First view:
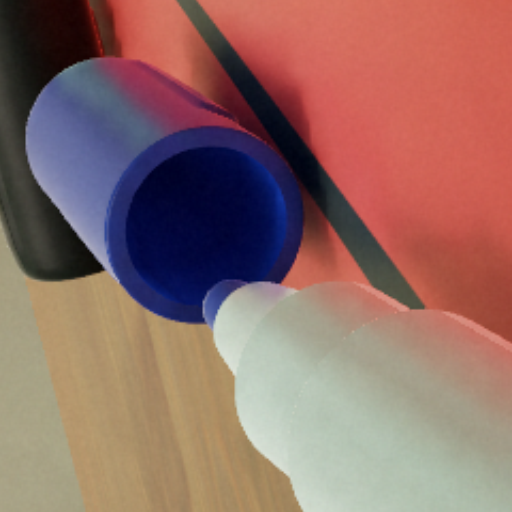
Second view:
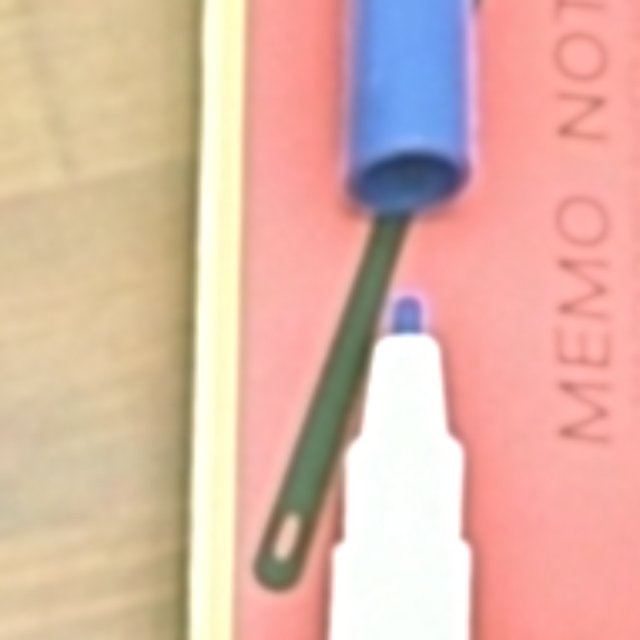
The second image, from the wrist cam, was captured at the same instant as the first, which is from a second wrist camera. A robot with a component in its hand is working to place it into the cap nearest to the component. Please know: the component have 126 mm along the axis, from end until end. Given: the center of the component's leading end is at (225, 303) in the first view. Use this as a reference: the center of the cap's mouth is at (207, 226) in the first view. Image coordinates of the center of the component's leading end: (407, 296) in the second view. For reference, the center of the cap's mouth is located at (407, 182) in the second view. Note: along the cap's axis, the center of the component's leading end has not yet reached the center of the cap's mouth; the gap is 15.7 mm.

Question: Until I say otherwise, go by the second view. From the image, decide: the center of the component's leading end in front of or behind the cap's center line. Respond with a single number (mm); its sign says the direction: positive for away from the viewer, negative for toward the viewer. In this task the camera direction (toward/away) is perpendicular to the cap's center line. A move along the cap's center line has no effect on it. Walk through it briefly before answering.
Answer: The second view: leading end at (407, 296), cap at (407, 182)
The first view: leading end at (225, 303), cap at (207, 226)
Let g be the gap along the axis, d the offset away from the second view's camera, and s the offset to the right in the second view
s ≈ 0.1 mm
In the second view it looks 12.0 mm out along the axis: 0.86 g + 0.5 d = 12.0
In the first view it looks 3.0 mm across the axis (down is positive): -0.94 d - 0.35 s = 3.0
Solving: g = 15.8 mm, d = -3.2 mm
=> -3.2
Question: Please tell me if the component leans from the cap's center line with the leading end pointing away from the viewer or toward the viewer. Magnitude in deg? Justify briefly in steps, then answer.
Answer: If it were straight, the component would be seen about 64° from end-on
It's seen about 69° from end-on
Its back end leans 69 - 64 = 5° away from the viewer, so its leading end points toward the viewer
=> Toward, 5°
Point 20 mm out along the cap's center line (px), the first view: (287, 298)
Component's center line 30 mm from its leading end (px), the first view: (414, 438)
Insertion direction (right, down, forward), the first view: [-0.42, -0.22, 0.88]
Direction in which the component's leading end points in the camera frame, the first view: [-0.49, -0.20, 0.85]
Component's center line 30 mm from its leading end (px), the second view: (400, 557)
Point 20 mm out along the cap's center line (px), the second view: (406, 344)
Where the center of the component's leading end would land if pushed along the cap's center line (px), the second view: (408, 166)
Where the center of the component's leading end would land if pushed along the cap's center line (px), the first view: (167, 246)
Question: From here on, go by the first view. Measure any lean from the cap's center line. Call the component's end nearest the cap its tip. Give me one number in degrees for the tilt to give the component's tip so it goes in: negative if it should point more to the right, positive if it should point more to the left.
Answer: -5°
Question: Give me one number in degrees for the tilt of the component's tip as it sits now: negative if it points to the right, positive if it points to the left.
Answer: +5°
